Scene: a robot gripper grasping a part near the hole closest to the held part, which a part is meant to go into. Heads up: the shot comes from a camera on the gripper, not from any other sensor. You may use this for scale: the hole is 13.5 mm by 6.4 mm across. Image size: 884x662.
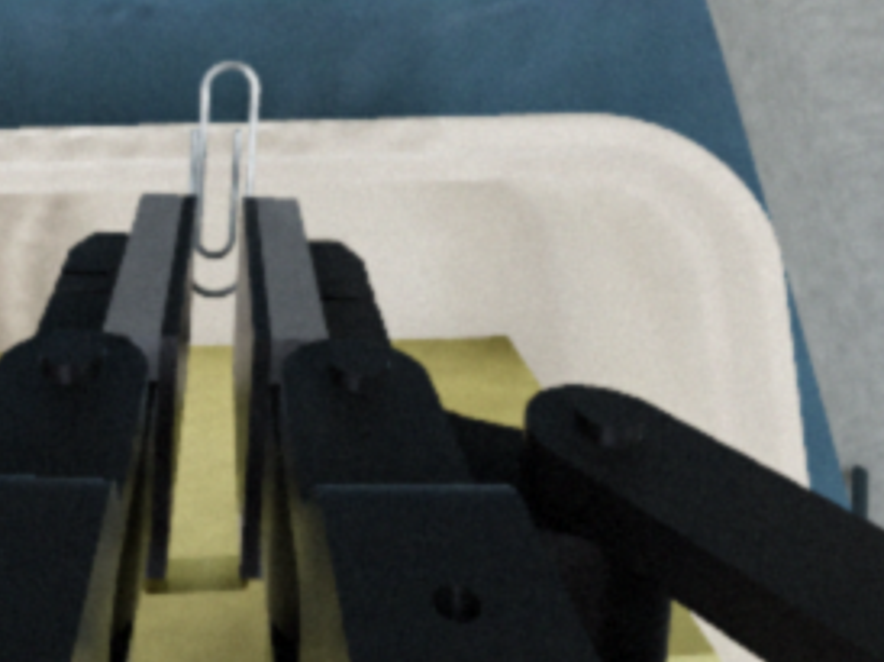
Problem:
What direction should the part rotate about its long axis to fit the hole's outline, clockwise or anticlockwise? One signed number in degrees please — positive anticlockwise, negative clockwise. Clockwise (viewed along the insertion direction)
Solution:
-5

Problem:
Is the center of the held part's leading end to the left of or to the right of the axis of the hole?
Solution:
right

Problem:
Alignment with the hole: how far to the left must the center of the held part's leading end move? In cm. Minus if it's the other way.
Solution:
0.26

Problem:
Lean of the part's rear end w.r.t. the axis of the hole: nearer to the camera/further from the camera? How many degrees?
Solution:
nearer, 7°

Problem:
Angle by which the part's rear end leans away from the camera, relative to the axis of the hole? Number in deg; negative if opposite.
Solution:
-7

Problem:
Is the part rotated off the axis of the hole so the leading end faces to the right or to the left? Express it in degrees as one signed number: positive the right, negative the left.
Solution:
-4

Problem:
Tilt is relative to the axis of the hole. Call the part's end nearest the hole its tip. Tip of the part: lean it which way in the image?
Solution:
Right
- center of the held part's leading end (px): (214, 297)
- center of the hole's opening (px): (195, 574)
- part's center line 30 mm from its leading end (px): (228, 61)
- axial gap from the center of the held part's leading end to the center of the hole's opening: 3.45 cm
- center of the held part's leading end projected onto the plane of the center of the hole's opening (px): (216, 576)
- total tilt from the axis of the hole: 8°
